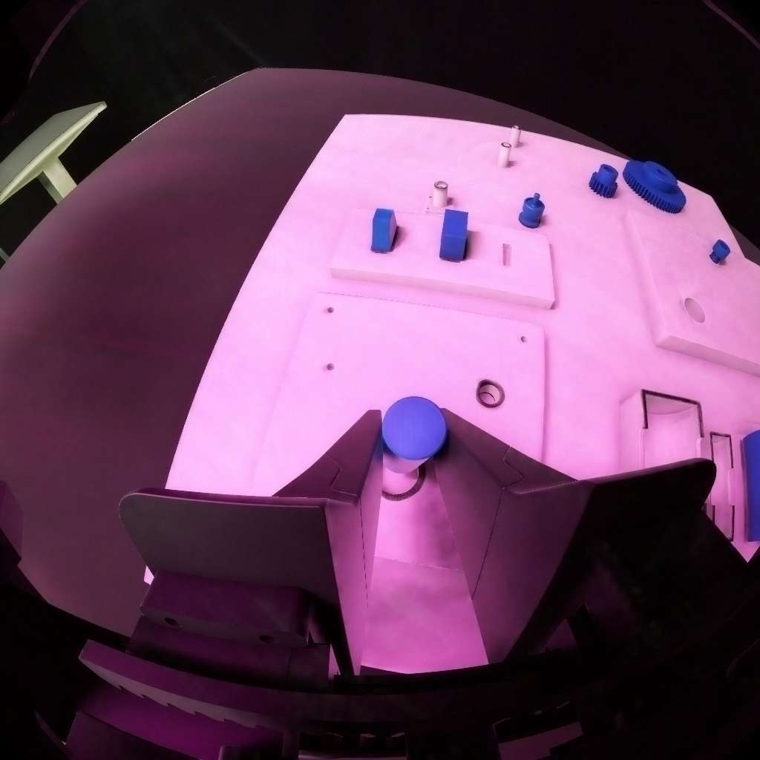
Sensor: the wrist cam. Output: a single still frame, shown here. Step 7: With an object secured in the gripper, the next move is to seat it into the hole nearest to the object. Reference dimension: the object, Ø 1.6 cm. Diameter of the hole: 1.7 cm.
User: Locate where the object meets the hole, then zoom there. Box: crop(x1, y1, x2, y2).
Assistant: crop(320, 390, 480, 550)
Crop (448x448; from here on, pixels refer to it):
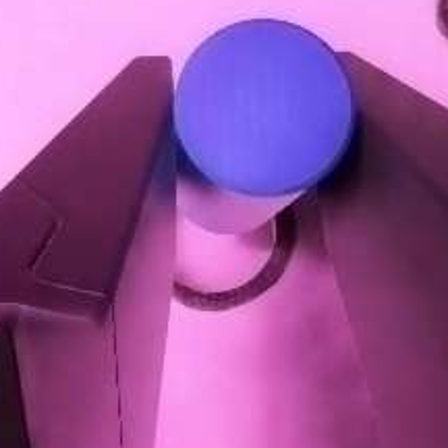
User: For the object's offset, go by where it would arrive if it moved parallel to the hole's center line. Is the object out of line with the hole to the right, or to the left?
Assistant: right
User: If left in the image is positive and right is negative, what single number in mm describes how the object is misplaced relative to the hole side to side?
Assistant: -2.1 mm
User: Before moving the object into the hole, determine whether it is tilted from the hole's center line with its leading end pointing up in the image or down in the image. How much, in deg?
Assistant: 5° up
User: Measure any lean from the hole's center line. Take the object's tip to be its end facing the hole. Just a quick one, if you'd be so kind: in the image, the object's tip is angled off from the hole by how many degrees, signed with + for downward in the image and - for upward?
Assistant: -5°
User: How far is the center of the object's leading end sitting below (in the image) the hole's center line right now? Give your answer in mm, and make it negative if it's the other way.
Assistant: -7.0
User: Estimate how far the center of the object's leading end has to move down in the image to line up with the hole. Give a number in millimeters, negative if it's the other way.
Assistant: 7.0
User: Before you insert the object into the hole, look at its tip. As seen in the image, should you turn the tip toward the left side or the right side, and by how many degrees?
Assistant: The right side, 4 degrees
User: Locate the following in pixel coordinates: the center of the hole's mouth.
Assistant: [212, 229]
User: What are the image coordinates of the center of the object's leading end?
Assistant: [227, 176]
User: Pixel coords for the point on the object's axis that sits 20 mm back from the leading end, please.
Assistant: [239, 154]
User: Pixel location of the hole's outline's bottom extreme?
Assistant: [213, 292]
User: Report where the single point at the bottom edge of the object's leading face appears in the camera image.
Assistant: [228, 235]
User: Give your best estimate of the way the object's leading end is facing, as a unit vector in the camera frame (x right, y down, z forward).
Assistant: [-0.01, 0.32, 0.95]
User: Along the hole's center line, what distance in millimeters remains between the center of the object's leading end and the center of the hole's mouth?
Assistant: Hard to tell from nearly end-on: about 0 to 7 mm. A look from the side would settle it.
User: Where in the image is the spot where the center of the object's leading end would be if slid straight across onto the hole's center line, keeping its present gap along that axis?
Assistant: [212, 227]
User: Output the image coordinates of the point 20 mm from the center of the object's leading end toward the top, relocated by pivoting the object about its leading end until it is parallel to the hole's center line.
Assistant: [226, 139]
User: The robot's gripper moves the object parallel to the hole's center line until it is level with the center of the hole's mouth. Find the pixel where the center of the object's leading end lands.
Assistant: [227, 178]
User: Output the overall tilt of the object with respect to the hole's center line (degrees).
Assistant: 7
